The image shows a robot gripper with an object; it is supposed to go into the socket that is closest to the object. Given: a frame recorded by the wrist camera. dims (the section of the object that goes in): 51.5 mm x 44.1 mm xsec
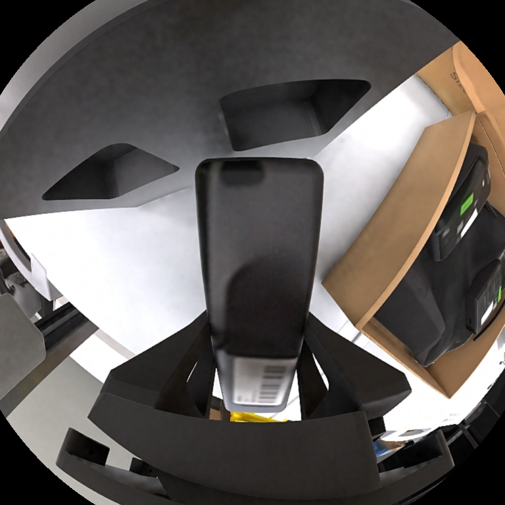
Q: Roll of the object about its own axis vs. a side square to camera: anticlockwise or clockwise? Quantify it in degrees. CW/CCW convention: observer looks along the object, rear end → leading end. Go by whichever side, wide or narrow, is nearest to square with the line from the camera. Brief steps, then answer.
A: Across its leading end, its midline runs from (211, 163) to (305, 163)
Square to the camera, that would run from (211, 163) to (305, 163)
So it's rolled about 0°
So: 0°
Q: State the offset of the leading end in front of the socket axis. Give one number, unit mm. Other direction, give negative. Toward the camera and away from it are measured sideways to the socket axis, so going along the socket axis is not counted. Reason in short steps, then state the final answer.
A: Leading end at (258, 161), socket at (288, 120)
Gap along the axis ≈ 11.0 mm
Pushed straight in, it lands at (252, 138)
Its miss has a component of 8.3 px away from the viewer
Scale that way ≈ 0.83 px/mm
Offset = 8.3 / 0.83 = 10.0 mm
So: -10.0
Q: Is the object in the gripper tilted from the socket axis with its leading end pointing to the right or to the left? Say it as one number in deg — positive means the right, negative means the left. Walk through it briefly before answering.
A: Leading end at (258, 161)
50 mm back along its center line: (258, 269)
If it were straight, that would be at (285, 272)
The difference has a component of 27.6 px to the left
At about 2.12 px/mm, that's 27.6 / 2.12 = 13.0 mm
Its rear end leans asin(13.0 / 50) = 15° that way, so its leading end points to the right
So: 15
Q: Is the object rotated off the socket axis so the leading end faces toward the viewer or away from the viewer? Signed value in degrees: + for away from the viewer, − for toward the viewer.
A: -7
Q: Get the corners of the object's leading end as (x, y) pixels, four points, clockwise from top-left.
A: (195, 158), (322, 158), (295, 165), (221, 166)
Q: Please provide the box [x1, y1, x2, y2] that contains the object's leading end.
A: [195, 158, 322, 166]
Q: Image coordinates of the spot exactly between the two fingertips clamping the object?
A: (257, 310)
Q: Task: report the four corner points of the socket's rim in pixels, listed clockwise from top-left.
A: (209, 98), (378, 81), (324, 135), (234, 153)
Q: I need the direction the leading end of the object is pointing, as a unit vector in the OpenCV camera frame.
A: [-0.01, -0.93, -0.36]
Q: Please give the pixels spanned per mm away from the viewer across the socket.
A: 0.9
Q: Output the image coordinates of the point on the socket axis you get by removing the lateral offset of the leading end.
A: (296, 146)
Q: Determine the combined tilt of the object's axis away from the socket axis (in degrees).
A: 16°
